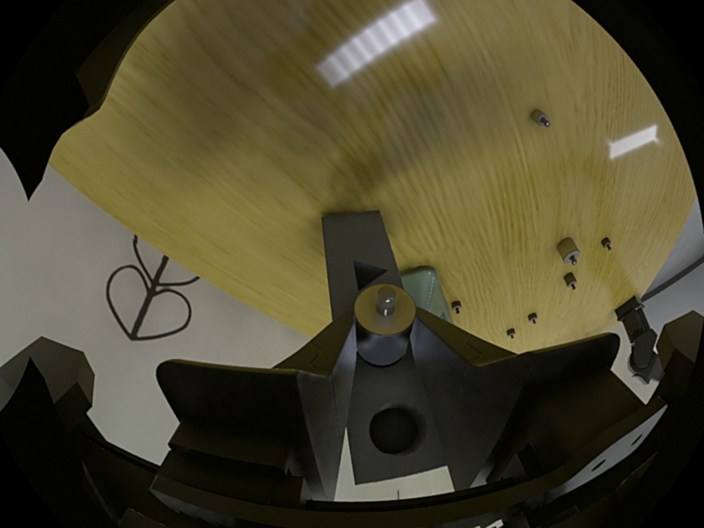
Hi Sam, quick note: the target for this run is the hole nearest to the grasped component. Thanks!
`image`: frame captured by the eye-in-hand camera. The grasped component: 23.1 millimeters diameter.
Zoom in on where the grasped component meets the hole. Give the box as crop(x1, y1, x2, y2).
crop(290, 260, 430, 400)
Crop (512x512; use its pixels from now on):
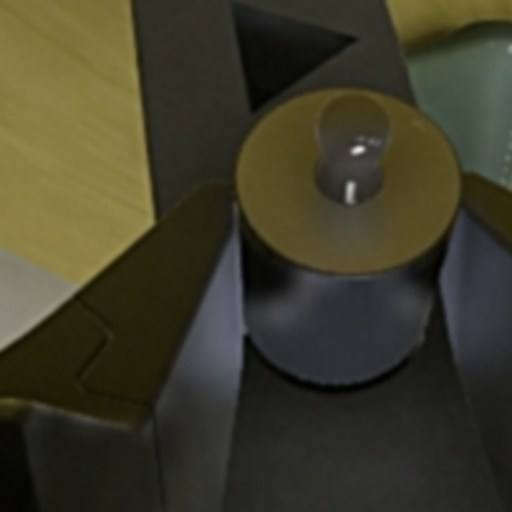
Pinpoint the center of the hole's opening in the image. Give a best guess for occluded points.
(334, 303)
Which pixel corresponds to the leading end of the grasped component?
(334, 298)
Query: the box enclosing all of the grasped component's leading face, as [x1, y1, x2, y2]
[239, 218, 429, 384]
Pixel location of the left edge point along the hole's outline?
(239, 287)
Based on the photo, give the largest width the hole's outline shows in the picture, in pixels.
192
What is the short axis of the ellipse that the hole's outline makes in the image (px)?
175
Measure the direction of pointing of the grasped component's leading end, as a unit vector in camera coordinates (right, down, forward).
[0.04, 0.69, 0.72]
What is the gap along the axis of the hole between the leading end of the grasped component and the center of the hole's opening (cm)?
0.76
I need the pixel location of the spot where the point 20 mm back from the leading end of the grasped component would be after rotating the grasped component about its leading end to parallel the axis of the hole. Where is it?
(346, 228)
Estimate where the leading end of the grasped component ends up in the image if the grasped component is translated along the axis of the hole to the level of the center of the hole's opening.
(331, 319)
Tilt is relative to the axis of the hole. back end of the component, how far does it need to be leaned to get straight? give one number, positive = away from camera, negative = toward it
-5°
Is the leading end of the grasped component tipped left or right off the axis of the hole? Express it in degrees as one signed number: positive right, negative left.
1
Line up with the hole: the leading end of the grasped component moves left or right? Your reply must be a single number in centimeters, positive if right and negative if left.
0.00
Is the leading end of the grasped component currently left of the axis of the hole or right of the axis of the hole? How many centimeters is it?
0.00 cm
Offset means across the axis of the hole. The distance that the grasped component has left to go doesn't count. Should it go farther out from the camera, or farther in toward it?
Farther out from the camera, 2.2 mm.
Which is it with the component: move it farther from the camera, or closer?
Move it farther from the camera, 2.2 mm.
